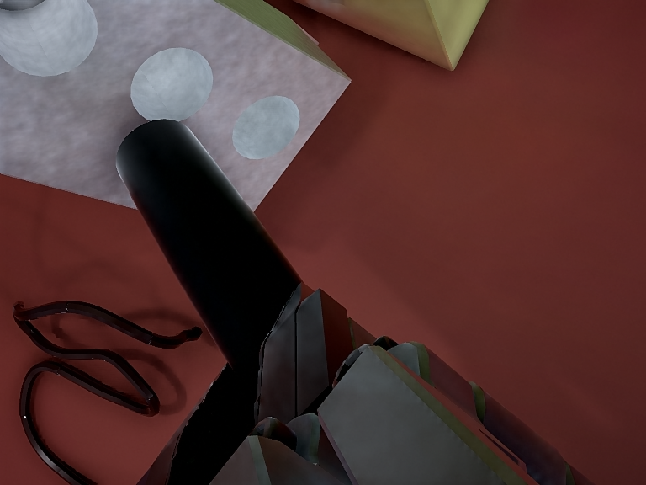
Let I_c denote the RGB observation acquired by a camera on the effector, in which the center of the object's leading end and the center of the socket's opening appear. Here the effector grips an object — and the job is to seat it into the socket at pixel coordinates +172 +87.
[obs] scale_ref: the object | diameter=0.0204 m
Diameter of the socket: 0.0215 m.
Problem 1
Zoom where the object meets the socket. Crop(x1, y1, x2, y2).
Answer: crop(0, 0, 400, 400)
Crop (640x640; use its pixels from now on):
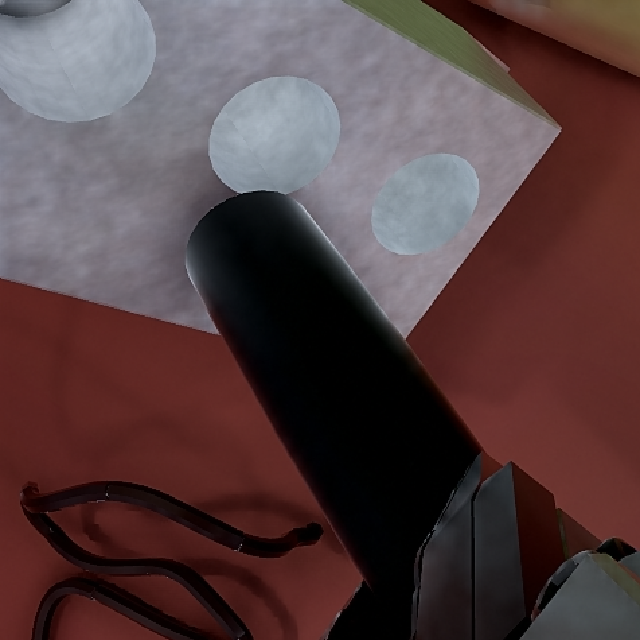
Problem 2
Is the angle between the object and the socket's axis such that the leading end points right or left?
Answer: Left
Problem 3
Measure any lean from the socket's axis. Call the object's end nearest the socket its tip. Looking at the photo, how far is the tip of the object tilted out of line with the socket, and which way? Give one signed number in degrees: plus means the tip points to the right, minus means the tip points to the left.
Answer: -1.6°
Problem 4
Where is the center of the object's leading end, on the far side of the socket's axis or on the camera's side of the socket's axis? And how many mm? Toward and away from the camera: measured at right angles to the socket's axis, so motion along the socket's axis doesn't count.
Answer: Far side, 0.2 mm
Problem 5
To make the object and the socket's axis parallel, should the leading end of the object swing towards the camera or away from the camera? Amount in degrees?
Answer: 0.0°
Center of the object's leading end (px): (248, 244)
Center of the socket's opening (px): (276, 139)
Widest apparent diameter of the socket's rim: 138 px
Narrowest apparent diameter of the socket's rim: 114 px
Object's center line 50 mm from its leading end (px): (402, 477)
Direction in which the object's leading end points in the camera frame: [-0.51, -0.64, 0.57]
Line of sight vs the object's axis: 41.0°
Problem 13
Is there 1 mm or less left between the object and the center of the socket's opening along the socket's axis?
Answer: No
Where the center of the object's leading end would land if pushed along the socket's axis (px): (210, 181)
